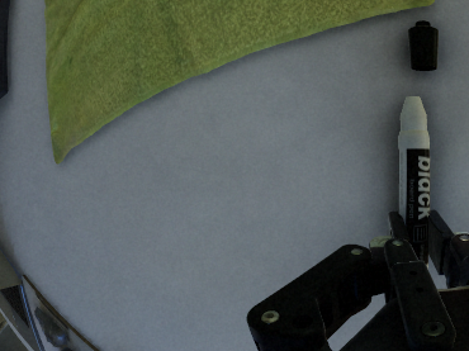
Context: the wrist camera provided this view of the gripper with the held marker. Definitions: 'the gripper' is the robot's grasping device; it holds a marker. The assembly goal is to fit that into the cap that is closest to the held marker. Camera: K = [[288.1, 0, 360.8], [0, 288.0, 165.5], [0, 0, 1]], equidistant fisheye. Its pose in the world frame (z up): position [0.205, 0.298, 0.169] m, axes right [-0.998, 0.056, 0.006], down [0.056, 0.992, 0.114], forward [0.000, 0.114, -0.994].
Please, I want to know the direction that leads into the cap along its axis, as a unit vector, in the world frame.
[-0.06, -1.00, 0.00]
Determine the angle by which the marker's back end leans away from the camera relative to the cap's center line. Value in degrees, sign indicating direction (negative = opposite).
-5
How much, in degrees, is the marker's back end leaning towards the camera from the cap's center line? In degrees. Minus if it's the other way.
5
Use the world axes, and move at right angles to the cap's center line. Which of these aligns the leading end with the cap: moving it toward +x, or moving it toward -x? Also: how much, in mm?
-x, 7.1 mm
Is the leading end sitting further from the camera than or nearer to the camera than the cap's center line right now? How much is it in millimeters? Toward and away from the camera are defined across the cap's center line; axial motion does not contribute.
Hard to tell from this view: somewhere between 7.0 mm nearer and 7.0 mm further. I'd look again from closer, or from another side.
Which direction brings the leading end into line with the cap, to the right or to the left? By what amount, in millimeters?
Right, 6.5 mm
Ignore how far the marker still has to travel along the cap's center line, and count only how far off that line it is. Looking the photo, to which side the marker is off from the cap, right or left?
Left
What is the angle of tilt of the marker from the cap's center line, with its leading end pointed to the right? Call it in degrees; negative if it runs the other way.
-2
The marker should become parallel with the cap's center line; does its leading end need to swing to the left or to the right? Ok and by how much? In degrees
Right, 2°
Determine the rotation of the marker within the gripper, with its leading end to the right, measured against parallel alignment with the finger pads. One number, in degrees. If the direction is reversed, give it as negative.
0
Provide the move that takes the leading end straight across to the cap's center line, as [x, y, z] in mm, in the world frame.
[-7.1, 0.5, -2.5]
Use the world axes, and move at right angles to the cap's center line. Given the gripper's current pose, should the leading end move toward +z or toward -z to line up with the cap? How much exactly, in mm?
Unclear from this view: somewhere between 5.0 mm -z and 6.0 mm +z. A closer look or another angle would help.
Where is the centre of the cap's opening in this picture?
(424, 67)
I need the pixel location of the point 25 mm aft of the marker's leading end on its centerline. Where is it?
(413, 142)
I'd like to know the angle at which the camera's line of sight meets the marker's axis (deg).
78°
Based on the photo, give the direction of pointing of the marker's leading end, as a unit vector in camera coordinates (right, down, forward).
[-0.01, -1.00, -0.02]
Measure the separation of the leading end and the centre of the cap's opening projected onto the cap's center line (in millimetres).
18.0 mm
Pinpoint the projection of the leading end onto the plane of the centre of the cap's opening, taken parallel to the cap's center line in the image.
(412, 66)
